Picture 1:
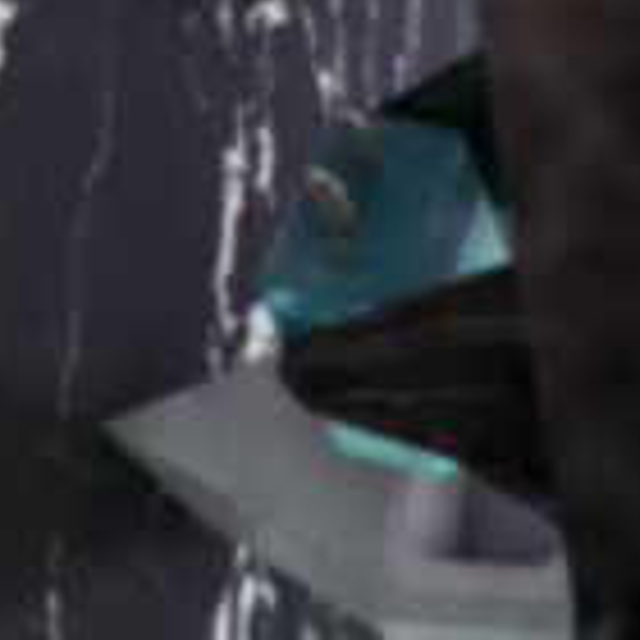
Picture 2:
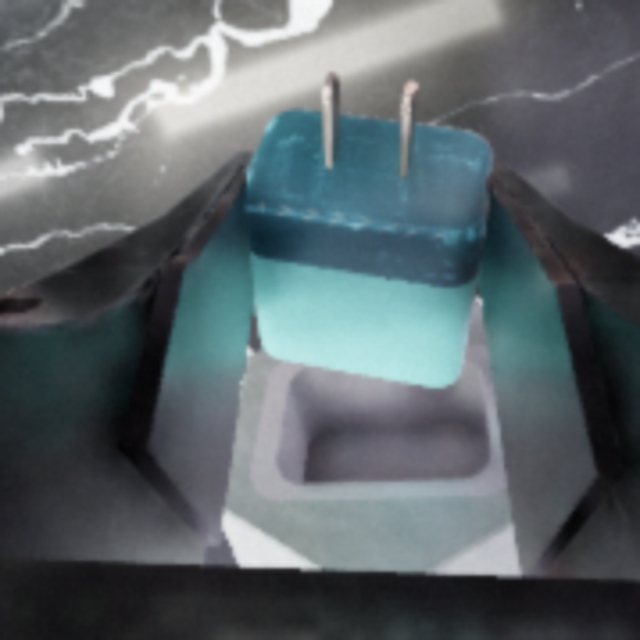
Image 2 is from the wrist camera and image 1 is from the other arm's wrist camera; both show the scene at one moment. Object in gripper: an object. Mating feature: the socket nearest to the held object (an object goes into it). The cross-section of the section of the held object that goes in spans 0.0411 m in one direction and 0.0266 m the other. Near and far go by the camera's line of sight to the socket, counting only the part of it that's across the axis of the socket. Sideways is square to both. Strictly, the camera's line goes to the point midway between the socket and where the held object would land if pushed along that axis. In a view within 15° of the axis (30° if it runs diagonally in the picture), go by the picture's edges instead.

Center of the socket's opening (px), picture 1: (494, 437)
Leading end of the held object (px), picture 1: (430, 371)
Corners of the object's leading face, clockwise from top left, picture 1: (404, 269), (525, 293), (459, 484), (331, 451)
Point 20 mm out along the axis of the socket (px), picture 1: (454, 386)
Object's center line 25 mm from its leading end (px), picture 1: (392, 282)
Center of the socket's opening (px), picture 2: (383, 417)
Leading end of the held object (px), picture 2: (367, 326)
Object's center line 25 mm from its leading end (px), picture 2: (368, 242)
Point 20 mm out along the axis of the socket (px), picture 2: (370, 354)
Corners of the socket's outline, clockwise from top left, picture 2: (291, 365), (482, 355), (493, 478), (272, 485)
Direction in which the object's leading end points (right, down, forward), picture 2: [0.01, 0.78, 0.62]
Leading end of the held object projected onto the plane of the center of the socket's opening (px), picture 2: (383, 408)
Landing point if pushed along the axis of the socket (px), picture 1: (483, 436)
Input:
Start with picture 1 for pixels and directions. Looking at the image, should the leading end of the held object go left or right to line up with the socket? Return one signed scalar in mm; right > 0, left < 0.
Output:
2
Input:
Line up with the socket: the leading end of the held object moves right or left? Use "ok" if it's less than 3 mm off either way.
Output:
ok
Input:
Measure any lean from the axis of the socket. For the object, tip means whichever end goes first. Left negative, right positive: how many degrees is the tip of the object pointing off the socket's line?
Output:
-11°
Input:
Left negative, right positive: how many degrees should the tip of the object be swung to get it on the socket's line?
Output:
11°
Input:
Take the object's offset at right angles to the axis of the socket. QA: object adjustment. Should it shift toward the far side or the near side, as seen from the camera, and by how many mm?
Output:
Near side, 2 mm
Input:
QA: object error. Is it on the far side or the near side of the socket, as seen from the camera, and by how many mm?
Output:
Far side, 2 mm
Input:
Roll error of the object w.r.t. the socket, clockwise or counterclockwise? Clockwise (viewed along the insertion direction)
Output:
Clockwise
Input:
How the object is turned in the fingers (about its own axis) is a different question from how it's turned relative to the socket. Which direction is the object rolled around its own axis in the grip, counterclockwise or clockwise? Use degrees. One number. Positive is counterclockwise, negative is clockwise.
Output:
-10
